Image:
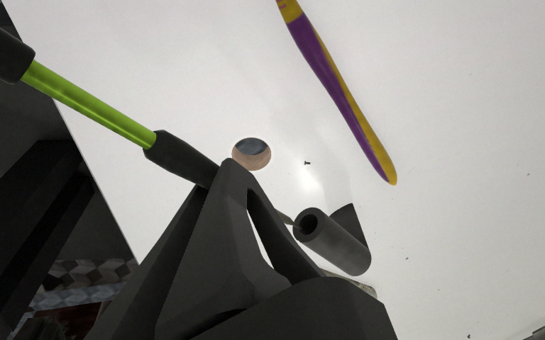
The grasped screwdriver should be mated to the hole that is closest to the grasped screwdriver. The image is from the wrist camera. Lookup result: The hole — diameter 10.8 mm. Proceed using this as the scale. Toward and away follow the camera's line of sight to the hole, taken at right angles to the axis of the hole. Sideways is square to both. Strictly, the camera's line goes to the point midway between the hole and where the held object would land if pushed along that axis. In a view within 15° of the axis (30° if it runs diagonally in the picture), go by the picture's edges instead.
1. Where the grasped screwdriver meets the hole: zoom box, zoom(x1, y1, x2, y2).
zoom(260, 190, 360, 290)
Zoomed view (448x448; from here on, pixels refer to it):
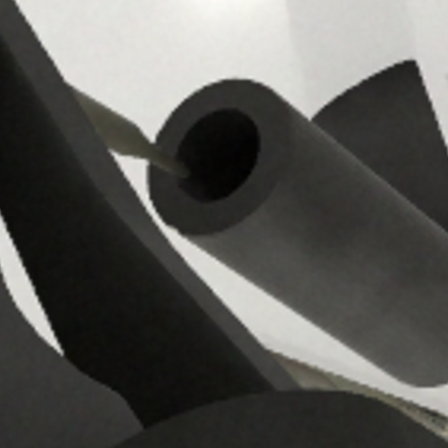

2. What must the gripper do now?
Tilt the grasped screwdriver's tail end 3 deg up in the image and 5 deg farther from the camera, pivoting on its leading end. Move the grasped screwdriver 3.4 mm up in the image. Then push it straight in.
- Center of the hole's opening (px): [216, 154]
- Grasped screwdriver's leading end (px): [189, 175]
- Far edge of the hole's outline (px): [185, 133]
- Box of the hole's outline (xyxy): [174, 108, 259, 202]
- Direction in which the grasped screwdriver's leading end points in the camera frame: [0.59, 0.42, 0.69]
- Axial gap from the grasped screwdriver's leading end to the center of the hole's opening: 1.8 mm
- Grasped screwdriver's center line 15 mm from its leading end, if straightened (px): [105, 115]
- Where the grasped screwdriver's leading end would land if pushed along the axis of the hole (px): [198, 181]
